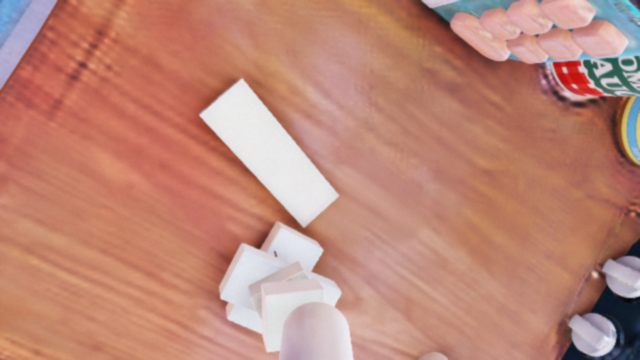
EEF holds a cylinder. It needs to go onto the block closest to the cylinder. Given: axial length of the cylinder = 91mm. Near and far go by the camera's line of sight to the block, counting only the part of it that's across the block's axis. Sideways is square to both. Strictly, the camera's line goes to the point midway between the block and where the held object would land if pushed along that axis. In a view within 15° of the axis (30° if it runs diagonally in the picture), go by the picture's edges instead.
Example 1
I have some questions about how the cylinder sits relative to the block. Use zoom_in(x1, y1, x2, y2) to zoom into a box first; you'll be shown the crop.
zoom_in(210, 190, 380, 360)
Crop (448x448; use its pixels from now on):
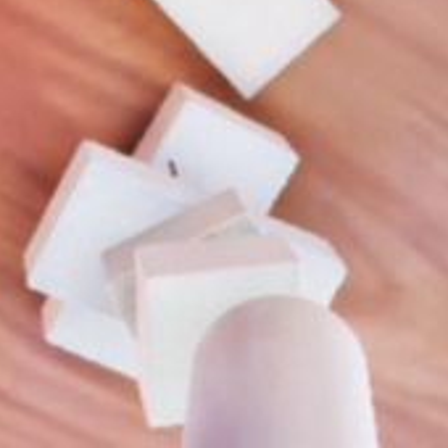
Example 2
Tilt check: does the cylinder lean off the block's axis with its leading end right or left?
Right
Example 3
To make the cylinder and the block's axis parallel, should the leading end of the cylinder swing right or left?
Left
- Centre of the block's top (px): (226, 345)
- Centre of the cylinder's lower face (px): (279, 373)
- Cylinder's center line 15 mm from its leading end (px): (277, 423)
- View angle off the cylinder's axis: 30 deg
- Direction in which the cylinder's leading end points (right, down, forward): [0.00, -0.21, 0.98]
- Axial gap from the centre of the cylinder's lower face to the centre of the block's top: 15.3 mm
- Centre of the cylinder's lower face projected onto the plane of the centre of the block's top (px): (258, 331)
